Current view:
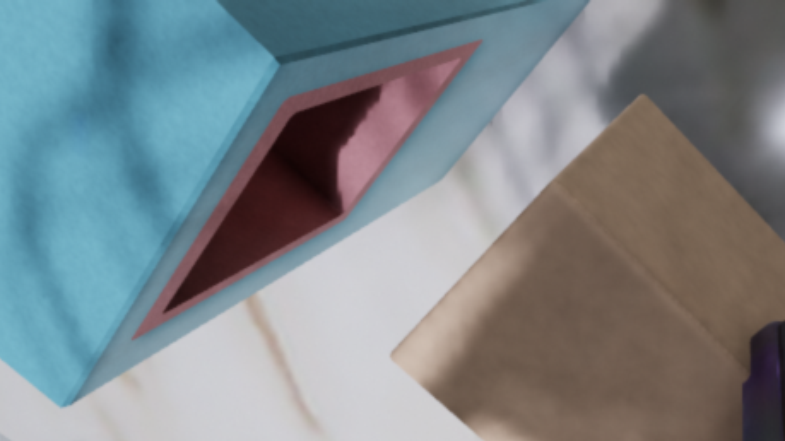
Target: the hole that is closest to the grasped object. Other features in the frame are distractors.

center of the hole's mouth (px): [323, 176]
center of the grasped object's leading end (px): [523, 215]
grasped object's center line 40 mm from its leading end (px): [693, 380]
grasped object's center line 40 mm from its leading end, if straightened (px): [692, 383]
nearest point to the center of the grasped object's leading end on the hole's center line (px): [448, 294]

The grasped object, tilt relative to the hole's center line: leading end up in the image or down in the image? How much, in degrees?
down, 0.9°

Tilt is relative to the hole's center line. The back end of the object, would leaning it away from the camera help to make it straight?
No

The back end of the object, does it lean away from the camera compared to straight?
Yes

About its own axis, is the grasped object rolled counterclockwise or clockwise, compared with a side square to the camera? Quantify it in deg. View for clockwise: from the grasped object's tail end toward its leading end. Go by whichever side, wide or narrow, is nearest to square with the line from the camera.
counterclockwise, 30.3°

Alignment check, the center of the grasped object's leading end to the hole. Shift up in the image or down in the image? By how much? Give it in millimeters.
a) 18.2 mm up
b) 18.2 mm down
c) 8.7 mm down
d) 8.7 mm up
b

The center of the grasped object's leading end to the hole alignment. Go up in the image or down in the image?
down

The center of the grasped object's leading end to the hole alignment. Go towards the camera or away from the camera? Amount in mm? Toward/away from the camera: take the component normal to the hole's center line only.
away, 7.1 mm

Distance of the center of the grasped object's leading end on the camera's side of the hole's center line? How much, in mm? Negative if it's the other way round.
7.1

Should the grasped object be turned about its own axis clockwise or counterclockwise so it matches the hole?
clockwise
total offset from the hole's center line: 19.5 mm
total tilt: 1.8°
